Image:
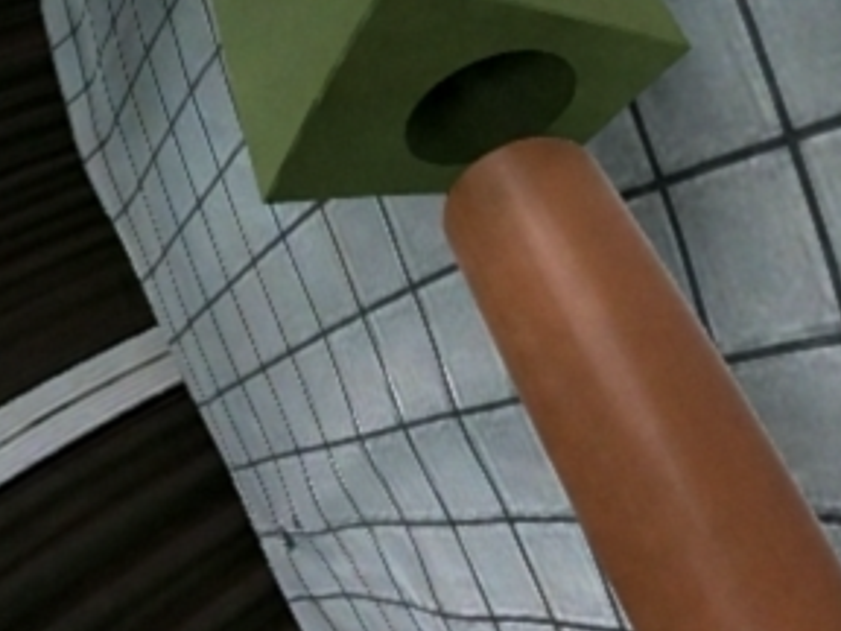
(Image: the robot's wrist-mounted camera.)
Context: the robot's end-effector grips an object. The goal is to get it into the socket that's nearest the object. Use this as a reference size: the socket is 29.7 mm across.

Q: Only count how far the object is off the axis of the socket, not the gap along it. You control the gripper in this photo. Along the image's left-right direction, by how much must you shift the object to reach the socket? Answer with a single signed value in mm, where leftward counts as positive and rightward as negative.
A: -1.6 mm
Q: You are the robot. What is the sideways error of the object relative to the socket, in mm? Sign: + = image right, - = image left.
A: -1.6 mm
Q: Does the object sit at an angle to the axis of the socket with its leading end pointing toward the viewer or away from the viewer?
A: away
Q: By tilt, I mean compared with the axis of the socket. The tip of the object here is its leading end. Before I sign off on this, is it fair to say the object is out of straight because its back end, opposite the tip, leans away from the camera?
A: No
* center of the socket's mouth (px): (491, 111)
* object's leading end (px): (520, 198)
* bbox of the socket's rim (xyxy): [404, 49, 576, 165]
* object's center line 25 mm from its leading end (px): (582, 313)
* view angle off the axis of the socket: 56°
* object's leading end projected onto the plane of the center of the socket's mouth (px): (483, 115)
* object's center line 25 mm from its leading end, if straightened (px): (581, 335)
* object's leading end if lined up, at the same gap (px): (529, 194)
